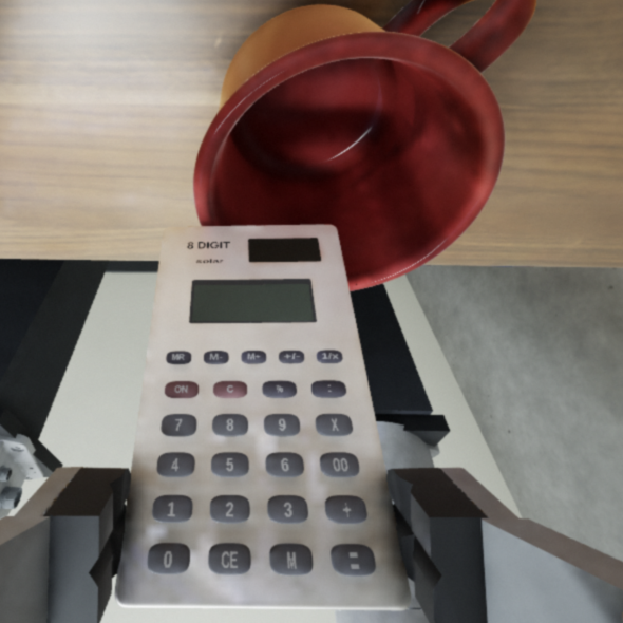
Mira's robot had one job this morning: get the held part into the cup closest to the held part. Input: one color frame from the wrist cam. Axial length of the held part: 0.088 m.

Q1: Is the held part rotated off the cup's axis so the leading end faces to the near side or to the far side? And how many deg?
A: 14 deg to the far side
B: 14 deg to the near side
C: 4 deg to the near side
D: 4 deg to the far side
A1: B

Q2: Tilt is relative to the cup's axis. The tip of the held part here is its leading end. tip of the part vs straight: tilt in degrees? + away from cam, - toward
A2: -14°

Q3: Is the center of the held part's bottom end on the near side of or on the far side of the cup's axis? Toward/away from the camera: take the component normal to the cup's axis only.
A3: Far side

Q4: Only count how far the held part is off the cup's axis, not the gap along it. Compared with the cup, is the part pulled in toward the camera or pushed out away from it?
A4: Pushed out

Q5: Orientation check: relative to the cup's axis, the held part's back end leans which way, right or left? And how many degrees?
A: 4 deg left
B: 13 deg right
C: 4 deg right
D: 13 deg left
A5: A

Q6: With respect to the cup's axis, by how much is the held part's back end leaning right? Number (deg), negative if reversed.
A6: -4

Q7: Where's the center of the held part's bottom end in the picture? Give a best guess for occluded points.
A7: [251, 228]

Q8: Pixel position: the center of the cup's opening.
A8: [340, 201]

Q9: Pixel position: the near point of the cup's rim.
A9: [331, 60]

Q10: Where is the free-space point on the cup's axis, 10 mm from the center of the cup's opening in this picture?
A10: [347, 221]

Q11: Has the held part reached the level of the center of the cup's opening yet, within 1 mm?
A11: Yes

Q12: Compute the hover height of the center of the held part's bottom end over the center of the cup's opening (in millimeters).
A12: 0.6 mm

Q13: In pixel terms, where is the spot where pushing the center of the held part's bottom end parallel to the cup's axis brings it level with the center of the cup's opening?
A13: [251, 227]

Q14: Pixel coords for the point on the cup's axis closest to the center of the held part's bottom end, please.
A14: [341, 202]

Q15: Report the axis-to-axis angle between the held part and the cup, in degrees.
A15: 14 deg
